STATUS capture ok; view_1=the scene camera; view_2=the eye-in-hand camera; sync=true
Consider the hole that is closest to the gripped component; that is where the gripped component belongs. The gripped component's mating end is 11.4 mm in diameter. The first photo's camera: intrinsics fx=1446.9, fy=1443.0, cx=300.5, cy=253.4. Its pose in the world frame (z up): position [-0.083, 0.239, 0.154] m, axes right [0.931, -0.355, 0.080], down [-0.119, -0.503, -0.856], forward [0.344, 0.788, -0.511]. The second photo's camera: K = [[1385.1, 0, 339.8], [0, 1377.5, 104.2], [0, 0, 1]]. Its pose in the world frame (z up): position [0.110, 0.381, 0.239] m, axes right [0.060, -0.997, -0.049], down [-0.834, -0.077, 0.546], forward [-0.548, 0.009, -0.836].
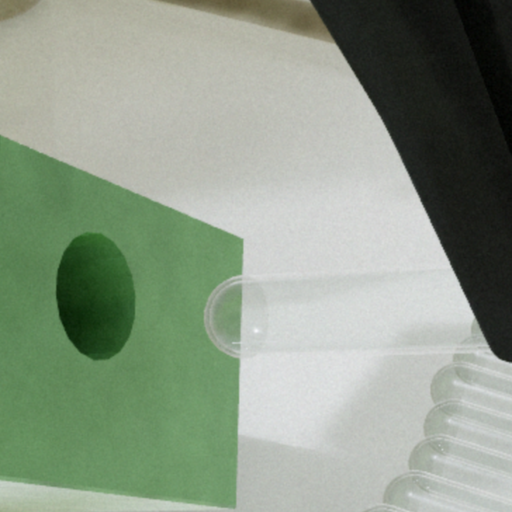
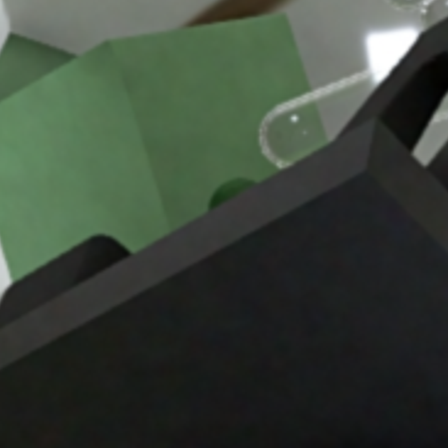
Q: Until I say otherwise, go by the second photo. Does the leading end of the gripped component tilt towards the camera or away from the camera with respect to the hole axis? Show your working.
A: Leading end at [271, 144]
10 mm back along its center line: [310, 129]
If it were straight, that would be at [308, 128]
The difference has a component of 2.0 px away from the camera
At about 4.32 px/mm, that's 2.0 / 4.32 = 0.5 mm
Its rear end leans asin(0.5 / 10) = 3° that way, so its leading end points towards the camera
=> Towards
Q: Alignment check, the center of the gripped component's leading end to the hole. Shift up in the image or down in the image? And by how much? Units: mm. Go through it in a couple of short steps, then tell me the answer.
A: Leading end at [271, 144], hole at [247, 225]
Gap along the axis ≈ 10.5 mm
Pushed straight in, it lands at [234, 159]
Its miss has a component of 66.0 px up in the image
Scale that way ≈ 5.65 px/mm
Offset = 66.0 / 5.65 = 11.7 mm
=> Down, 11.7 mm
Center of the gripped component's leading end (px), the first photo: [211, 318]
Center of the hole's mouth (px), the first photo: [97, 296]
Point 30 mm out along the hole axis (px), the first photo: [292, 274]
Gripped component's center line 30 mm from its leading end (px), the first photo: [408, 309]
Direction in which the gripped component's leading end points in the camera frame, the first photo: [-0.86, 0.06, 0.51]
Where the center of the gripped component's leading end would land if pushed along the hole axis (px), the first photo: [148, 324]
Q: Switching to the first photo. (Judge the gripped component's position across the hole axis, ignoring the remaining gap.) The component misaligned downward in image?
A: Yes
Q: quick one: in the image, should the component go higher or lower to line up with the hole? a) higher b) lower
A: a
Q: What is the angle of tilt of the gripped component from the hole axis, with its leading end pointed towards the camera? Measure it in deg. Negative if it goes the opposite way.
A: -2
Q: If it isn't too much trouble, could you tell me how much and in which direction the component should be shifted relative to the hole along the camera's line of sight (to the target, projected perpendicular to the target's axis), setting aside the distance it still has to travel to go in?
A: 11.1 mm toward the camera
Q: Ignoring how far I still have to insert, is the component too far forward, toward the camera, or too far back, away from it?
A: It's too far back.
